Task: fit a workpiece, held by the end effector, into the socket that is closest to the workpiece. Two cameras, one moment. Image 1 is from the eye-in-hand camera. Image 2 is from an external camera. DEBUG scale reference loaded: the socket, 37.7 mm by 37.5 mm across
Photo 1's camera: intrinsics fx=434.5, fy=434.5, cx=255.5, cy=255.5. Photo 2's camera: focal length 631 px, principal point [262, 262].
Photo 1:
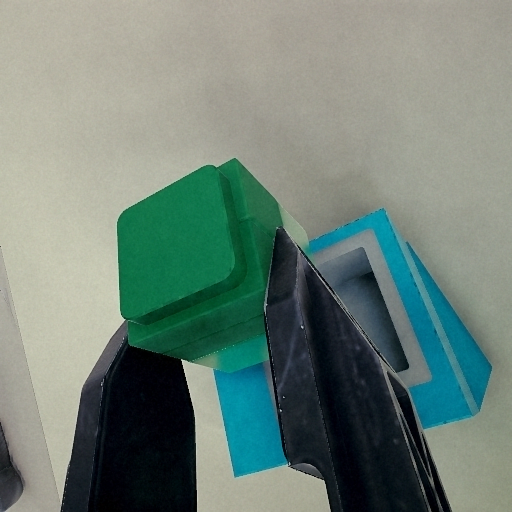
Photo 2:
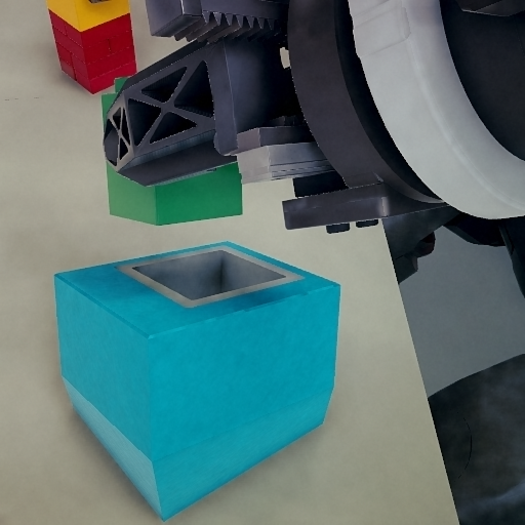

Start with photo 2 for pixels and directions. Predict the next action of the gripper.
Swing the workpiece's back end 5° closer to the camera, pivoting on its leading end. Move the workpiece 10.7 mm right. Then push it straight in.
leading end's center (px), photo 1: [267, 300]
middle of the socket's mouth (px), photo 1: [325, 325]
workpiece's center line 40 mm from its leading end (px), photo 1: [178, 246]
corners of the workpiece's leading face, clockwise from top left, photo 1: [212, 271], [305, 229], [337, 336], [228, 374]
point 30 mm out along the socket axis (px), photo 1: [283, 309]
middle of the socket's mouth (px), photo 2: [208, 272]
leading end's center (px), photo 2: [175, 214]
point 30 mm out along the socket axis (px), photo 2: [208, 183]
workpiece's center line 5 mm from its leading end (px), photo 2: [174, 199]
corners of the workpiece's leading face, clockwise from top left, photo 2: [108, 214], [190, 205], [243, 215], [157, 226]
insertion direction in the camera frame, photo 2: [-0.03, 0.95, 0.30]
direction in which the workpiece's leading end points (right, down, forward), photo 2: [0.01, 0.98, 0.22]
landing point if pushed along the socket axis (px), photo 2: [176, 270]
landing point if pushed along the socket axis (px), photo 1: [295, 311]
